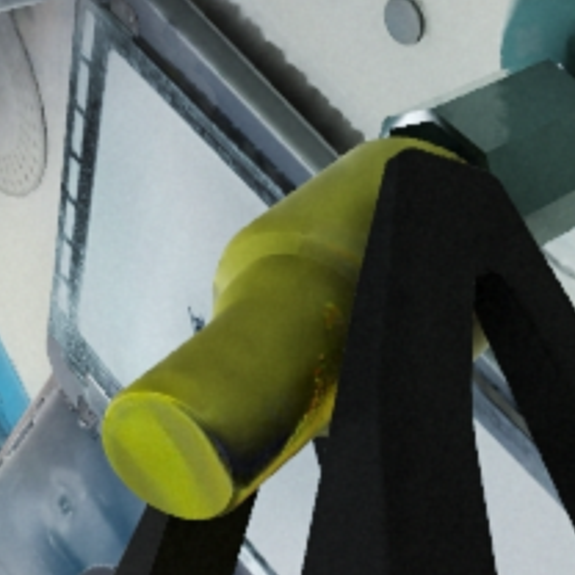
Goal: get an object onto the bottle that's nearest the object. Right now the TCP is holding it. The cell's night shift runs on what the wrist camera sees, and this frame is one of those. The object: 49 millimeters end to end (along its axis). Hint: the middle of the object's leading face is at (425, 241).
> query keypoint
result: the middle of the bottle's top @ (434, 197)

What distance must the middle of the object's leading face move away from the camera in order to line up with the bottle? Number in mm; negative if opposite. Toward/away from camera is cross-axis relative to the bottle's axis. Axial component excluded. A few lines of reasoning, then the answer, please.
Leading end at (425, 241), bottle at (434, 197)
Gap along the axis ≈ 3.4 mm
Pushed straight on, it lands at (444, 231)
Its miss has a component of 6.8 px away from the camera
Scale that way ≈ 5.14 px/mm
Offset = 6.8 / 5.14 = 1.3 mm
Answer: -1.3

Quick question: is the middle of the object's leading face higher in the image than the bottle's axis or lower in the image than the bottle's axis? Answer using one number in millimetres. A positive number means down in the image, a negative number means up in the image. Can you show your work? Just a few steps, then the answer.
Leading end at (425, 241), bottle at (434, 197)
Gap along the axis ≈ 3.4 mm
Pushed straight on, it lands at (444, 231)
Its miss has a component of 35.3 px down in the image
Scale that way ≈ 7.98 px/mm
Offset = 35.3 / 7.98 = 4.4 mm
Answer: 4.4

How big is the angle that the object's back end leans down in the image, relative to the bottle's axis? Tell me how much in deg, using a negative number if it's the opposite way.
8

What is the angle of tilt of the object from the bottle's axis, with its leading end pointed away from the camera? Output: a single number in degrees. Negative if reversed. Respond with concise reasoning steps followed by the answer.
If it were straight, the object would be seen about 51° from end-on
It's seen about 41° from end-on
Its back end leans 51 - 41 = 10° toward the camera, so its leading end points away from the camera
Answer: 10

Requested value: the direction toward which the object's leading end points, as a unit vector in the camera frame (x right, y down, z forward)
[0.56, -0.44, 0.70]
